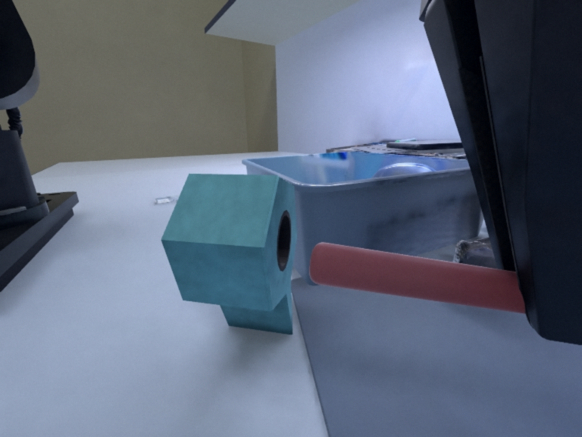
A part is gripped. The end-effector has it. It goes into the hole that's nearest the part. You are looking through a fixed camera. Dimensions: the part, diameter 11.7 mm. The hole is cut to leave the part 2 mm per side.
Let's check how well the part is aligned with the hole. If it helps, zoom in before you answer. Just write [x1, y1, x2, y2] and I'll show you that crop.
[250, 180, 450, 380]
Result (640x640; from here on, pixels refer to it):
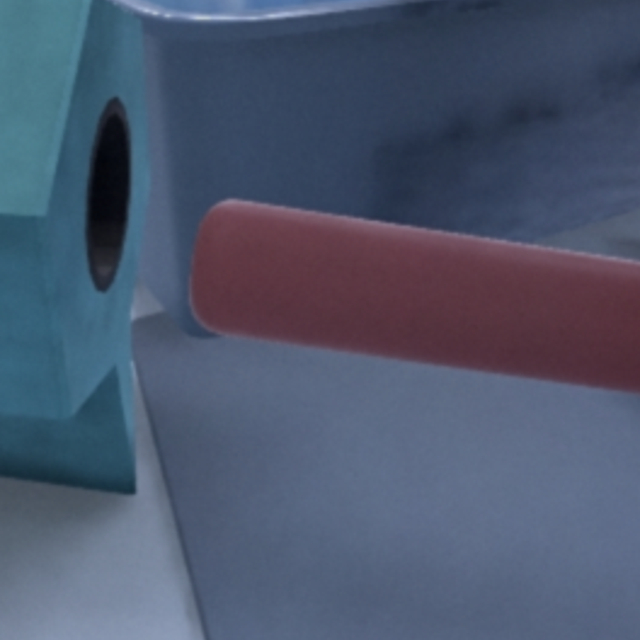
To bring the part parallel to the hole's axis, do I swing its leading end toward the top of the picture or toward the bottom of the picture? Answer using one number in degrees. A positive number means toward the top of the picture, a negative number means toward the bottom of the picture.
-4
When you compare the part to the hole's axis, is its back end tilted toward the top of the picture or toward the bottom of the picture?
down
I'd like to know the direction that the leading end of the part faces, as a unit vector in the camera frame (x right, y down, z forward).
[-0.97, -0.12, 0.22]
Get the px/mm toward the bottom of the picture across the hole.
10.3
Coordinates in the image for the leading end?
(195, 262)
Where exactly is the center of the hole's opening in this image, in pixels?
(111, 194)
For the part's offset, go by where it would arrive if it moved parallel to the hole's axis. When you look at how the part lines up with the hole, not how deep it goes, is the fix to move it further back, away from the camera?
Yes
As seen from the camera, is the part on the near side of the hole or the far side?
near
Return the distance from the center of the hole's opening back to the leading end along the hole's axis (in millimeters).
9.3
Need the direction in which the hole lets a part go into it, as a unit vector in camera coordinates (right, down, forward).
[-0.98, -0.05, 0.21]
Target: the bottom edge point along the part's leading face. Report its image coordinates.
(187, 324)
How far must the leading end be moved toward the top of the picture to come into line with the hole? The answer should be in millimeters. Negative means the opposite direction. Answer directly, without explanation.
5.6
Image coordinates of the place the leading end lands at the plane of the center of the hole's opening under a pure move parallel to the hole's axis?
(93, 253)
